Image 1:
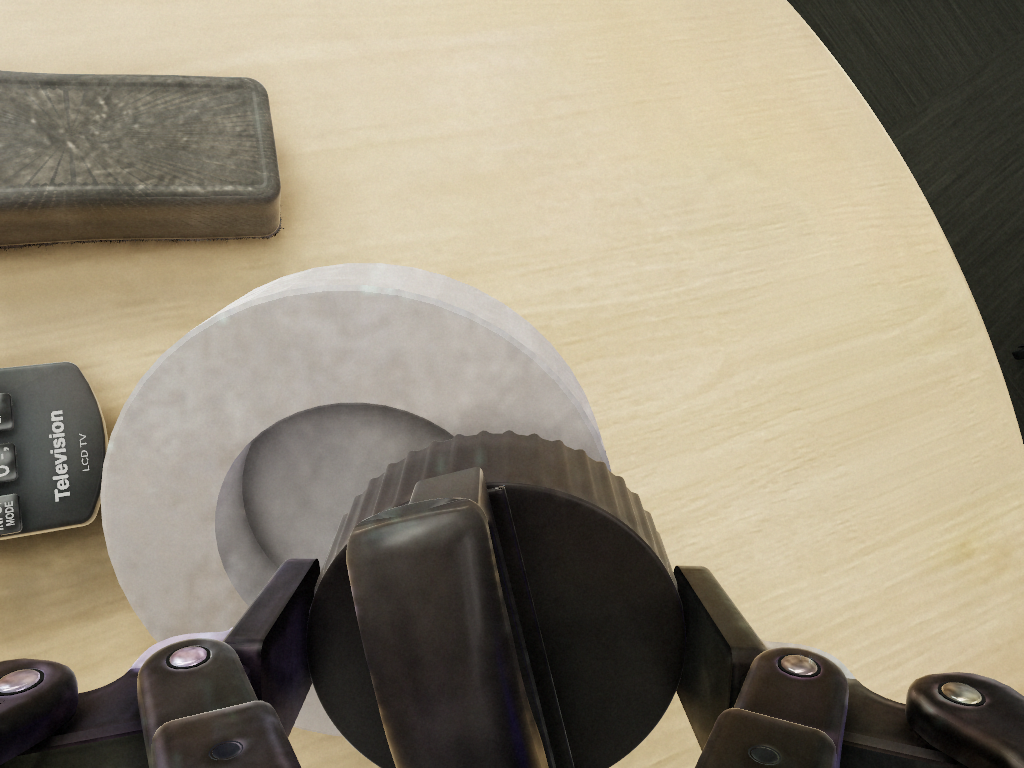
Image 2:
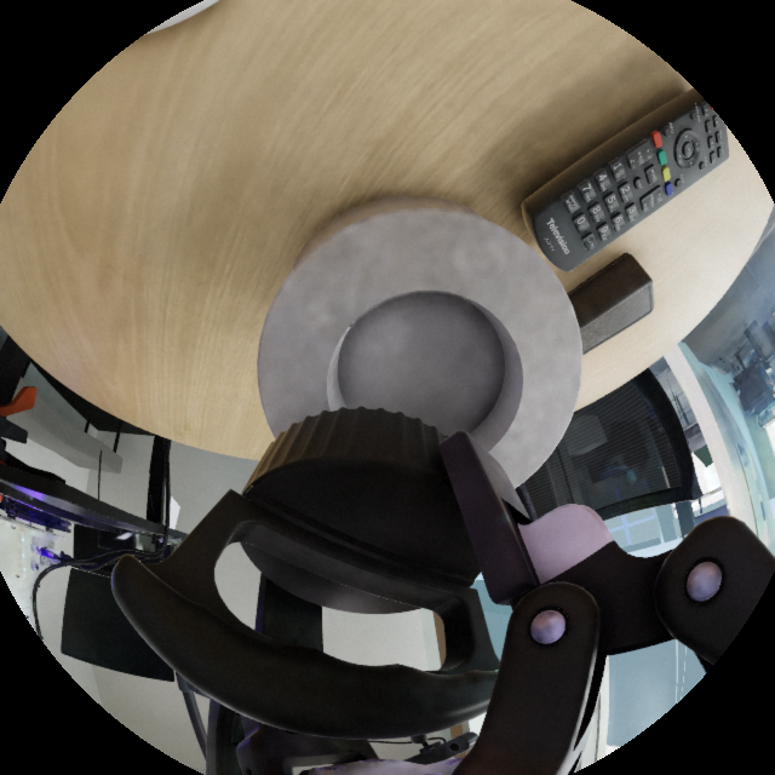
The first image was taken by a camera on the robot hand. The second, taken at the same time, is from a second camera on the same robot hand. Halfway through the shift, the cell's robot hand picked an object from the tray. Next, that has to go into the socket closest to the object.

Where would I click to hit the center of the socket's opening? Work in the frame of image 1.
(362, 538)
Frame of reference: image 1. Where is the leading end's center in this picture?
(497, 585)
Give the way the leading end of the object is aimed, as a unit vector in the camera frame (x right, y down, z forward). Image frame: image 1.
[-0.02, -0.33, 0.94]
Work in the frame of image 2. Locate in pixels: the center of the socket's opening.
(428, 394)
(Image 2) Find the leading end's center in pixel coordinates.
(366, 506)
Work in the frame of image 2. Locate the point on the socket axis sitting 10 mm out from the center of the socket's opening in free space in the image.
(431, 406)
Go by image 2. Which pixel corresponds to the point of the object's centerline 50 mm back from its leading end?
(348, 667)
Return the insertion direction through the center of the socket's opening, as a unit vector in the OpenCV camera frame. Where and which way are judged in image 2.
[0.03, -0.36, 0.93]
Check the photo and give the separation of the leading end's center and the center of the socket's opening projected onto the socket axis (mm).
26.5 mm
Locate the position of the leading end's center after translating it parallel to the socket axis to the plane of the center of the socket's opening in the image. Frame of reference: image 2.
(372, 457)
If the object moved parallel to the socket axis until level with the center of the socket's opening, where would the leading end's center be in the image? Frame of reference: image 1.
(498, 519)
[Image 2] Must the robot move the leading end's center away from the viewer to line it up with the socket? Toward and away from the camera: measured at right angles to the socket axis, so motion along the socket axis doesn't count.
No
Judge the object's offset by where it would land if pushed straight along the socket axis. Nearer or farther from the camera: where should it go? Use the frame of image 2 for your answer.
nearer
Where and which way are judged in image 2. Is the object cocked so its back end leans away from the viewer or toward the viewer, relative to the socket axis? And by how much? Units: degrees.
0°
